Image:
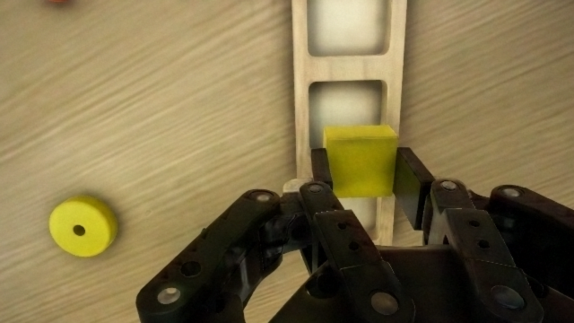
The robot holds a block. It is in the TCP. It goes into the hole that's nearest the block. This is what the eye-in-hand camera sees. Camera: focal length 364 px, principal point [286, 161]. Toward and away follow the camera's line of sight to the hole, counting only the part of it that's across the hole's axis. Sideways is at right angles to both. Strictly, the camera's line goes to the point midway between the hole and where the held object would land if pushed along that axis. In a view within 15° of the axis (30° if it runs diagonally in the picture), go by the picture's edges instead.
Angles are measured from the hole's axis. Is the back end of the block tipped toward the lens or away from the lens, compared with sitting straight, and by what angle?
Away from the lens, 6°
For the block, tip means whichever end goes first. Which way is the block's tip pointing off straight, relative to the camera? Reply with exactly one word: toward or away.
toward
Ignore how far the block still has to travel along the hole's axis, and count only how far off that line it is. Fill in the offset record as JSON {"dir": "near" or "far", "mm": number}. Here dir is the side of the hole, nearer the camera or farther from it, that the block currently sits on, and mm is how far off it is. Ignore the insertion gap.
{"dir": "far", "mm": 15.0}
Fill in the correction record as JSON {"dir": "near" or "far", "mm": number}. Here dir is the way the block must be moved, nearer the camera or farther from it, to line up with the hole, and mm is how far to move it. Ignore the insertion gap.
{"dir": "near", "mm": 15.0}
